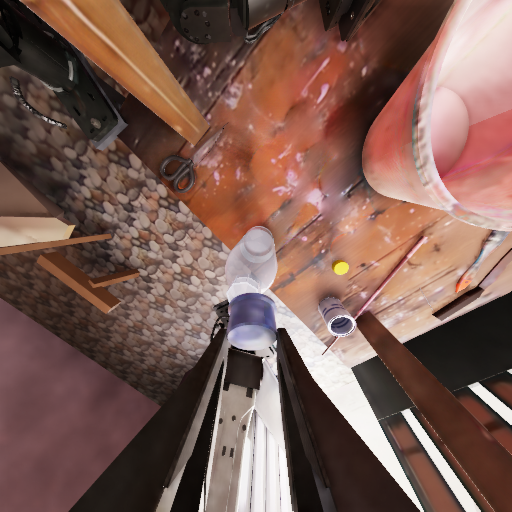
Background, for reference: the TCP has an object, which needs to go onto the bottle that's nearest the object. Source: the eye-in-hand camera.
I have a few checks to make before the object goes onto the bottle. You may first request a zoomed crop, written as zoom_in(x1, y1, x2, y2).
zoom_in(210, 250, 310, 350)
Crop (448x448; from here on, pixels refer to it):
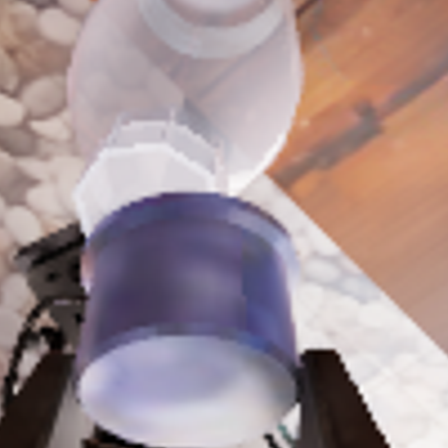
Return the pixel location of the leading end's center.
[190, 265]
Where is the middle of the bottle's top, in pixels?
[148, 209]
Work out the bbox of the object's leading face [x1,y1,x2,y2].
[83, 191, 298, 326]
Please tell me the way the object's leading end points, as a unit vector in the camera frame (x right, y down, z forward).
[0.00, -0.56, 0.83]
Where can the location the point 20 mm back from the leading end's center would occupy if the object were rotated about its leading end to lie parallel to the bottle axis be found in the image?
[175, 368]
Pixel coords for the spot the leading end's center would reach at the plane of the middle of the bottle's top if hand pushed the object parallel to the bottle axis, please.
[200, 205]
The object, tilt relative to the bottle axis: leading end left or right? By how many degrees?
left, 7°
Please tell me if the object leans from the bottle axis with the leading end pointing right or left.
left
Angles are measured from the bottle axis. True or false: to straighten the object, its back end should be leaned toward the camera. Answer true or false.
true
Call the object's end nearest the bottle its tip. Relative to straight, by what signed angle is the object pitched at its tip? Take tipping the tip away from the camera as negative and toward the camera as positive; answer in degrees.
+15°
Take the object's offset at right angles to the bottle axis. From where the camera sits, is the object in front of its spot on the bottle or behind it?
in front
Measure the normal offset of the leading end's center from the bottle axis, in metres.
0.0092 m
